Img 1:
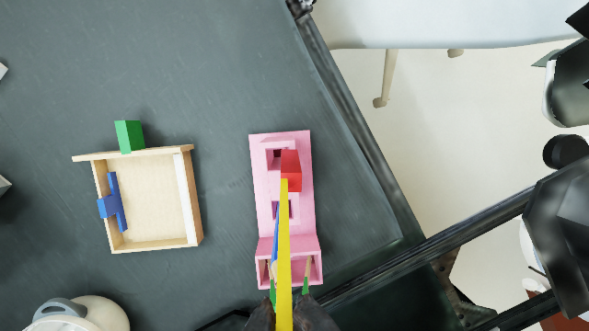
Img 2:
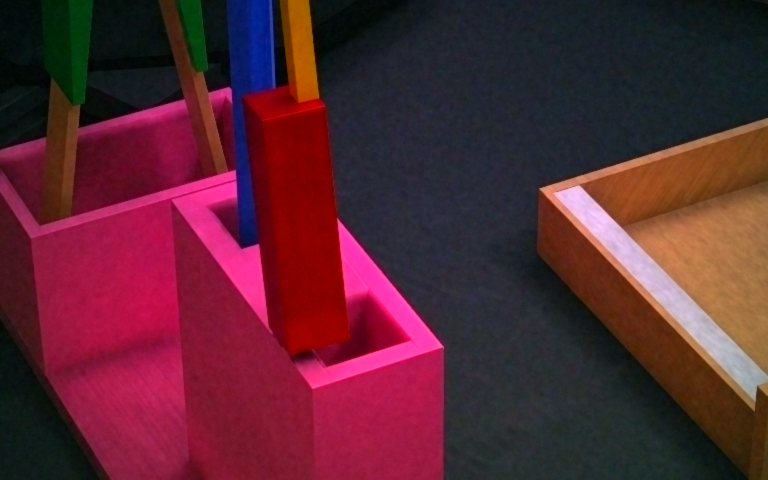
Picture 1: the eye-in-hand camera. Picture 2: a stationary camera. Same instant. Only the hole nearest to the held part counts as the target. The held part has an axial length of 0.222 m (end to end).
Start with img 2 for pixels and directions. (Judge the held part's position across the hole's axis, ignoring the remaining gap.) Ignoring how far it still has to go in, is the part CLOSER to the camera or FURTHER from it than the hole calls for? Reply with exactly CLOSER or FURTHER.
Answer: CLOSER

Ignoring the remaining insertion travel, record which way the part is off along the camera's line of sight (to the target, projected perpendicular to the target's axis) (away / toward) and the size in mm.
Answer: Toward, 6 mm

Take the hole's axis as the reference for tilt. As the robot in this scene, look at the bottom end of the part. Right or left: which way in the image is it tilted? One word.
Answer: right

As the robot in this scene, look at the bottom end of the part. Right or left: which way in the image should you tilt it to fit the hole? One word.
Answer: left

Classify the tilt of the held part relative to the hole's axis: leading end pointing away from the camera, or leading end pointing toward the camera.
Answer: toward

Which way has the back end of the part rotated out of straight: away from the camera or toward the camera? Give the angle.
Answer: Away from the camera, 9°

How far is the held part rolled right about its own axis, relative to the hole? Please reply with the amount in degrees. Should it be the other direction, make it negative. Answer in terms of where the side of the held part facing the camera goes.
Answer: -5

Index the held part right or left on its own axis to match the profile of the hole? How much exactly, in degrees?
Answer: 5 deg right

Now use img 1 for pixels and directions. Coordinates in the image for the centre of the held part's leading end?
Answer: (289, 157)

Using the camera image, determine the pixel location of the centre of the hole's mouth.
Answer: (278, 159)

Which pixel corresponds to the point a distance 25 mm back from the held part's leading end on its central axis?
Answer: (289, 165)

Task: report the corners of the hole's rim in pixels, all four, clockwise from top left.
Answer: (265, 148), (288, 146), (290, 169), (267, 171)

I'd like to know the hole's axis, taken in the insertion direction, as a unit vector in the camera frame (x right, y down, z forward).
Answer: [-0.03, -0.17, 0.98]

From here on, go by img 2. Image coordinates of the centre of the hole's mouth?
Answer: (346, 326)

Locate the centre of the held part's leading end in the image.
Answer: (309, 333)

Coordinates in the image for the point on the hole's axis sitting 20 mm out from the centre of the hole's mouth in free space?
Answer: (345, 258)

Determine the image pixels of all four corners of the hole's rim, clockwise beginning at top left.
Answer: (284, 314), (368, 288), (409, 339), (324, 366)

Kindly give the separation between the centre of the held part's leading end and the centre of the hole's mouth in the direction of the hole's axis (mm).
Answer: 3

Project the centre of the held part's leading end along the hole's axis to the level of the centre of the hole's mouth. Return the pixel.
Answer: (309, 344)

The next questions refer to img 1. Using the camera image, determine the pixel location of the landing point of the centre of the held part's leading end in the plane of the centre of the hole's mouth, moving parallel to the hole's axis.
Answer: (289, 156)

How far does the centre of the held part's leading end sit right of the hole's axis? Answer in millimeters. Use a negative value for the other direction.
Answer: 10

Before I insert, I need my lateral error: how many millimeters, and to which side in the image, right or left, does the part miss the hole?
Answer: 10 mm, right
